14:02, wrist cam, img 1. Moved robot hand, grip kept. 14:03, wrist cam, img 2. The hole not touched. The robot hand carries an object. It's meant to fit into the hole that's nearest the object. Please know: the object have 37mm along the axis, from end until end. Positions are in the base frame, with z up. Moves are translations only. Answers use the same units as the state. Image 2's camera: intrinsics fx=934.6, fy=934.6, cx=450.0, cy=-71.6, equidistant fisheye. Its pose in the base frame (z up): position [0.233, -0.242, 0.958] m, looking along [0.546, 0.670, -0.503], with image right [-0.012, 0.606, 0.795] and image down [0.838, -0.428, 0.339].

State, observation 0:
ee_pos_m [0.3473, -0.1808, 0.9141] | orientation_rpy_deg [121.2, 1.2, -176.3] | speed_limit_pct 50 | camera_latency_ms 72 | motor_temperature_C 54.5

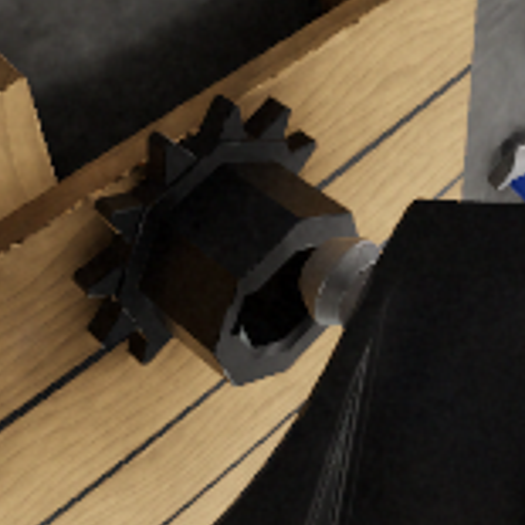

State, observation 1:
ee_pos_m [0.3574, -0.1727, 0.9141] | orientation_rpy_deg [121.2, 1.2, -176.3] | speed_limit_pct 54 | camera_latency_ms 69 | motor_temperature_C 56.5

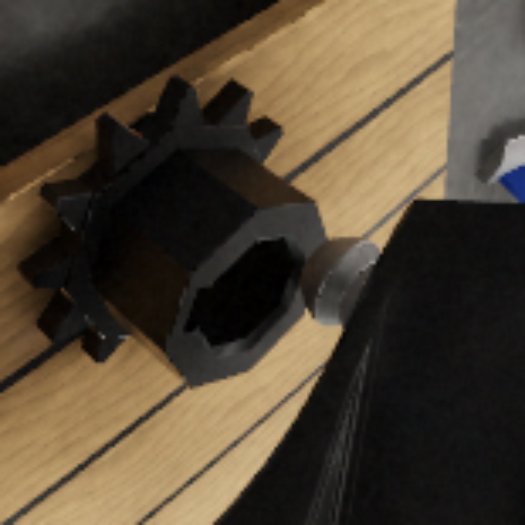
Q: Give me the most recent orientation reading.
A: [121.2, 1.2, -176.3]
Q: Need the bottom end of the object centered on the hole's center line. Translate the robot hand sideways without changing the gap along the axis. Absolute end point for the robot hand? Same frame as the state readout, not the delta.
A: [0.3601, -0.1845, 0.9141]
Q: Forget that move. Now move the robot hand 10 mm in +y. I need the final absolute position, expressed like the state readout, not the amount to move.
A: [0.3574, -0.1627, 0.9141]
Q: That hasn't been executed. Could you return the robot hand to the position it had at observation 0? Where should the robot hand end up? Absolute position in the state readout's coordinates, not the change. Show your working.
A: Now at [0.3574, -0.1727, 0.9141]
Move by [-0.0101, -0.0081, 0.0000]
x: 0.3574 - 0.0101 = 0.3473
y: -0.1727 - 0.0081 = -0.1808
z: 0.9141 + 0.0000 = 0.9141
Final answer: [0.3473, -0.1808, 0.9141]
